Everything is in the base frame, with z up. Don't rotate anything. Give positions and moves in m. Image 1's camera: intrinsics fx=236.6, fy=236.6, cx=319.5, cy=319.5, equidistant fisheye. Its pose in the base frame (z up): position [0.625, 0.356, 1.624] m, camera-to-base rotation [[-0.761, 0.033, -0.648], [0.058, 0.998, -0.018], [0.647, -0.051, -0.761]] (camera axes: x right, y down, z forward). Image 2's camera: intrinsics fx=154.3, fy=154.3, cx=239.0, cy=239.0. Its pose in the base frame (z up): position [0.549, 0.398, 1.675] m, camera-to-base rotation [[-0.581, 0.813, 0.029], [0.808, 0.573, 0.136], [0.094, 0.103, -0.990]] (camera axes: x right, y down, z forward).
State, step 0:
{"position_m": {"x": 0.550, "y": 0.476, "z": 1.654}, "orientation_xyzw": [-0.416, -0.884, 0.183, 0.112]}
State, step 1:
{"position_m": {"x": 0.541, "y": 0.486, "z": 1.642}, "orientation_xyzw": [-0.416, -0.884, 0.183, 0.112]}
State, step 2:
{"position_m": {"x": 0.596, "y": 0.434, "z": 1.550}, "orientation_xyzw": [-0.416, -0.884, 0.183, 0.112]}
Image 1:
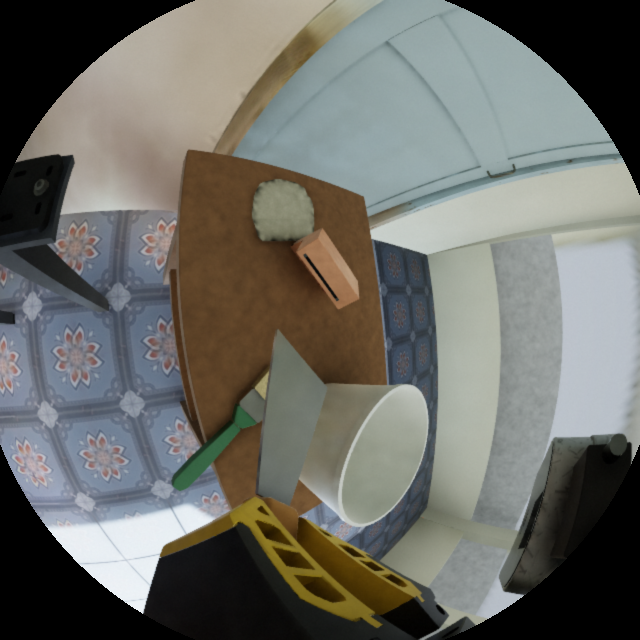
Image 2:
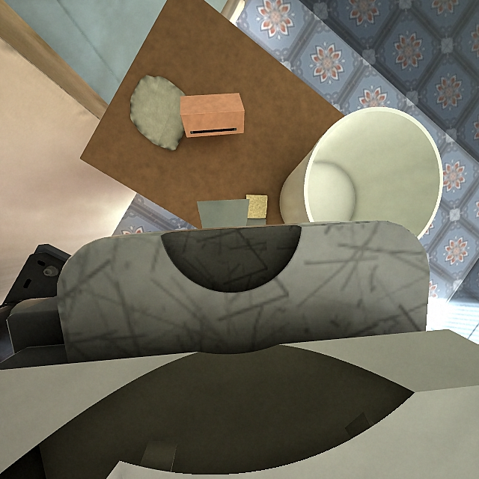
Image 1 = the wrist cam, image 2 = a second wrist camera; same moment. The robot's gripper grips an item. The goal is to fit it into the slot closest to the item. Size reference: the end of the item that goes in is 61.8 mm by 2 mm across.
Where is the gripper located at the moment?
{"x": 0.596, "y": 0.434, "z": 1.550}
